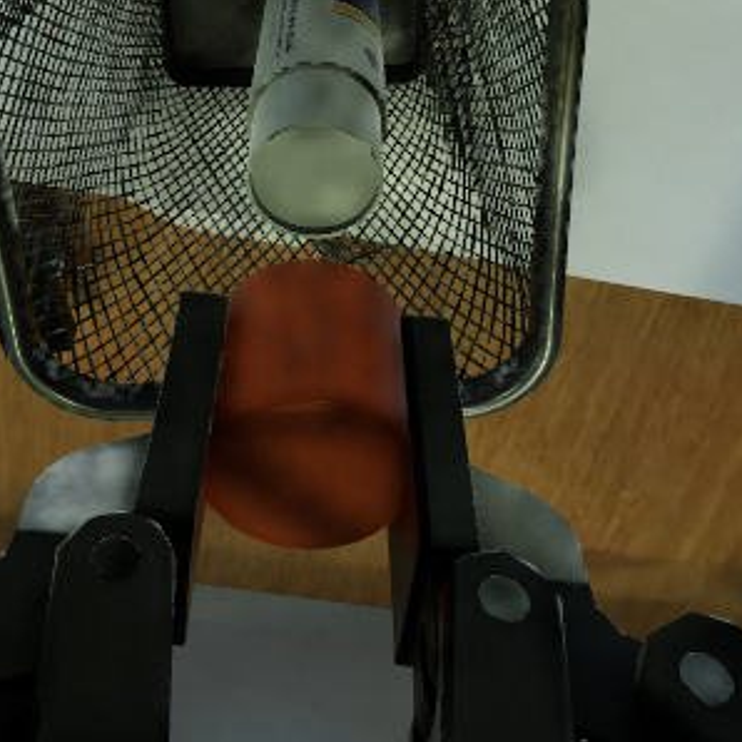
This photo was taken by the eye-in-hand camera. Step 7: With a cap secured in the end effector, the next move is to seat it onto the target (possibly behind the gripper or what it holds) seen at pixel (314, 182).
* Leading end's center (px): (311, 334)
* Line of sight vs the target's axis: 34.1 degrees
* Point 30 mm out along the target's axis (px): (309, 299)
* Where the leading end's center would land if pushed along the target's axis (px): (316, 206)

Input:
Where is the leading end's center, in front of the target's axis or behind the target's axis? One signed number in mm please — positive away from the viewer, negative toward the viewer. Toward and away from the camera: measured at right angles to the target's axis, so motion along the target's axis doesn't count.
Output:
5.1

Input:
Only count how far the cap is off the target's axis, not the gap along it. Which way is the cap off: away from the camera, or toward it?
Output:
away
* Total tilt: 0.3 degrees
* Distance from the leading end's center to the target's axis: 5.1 mm
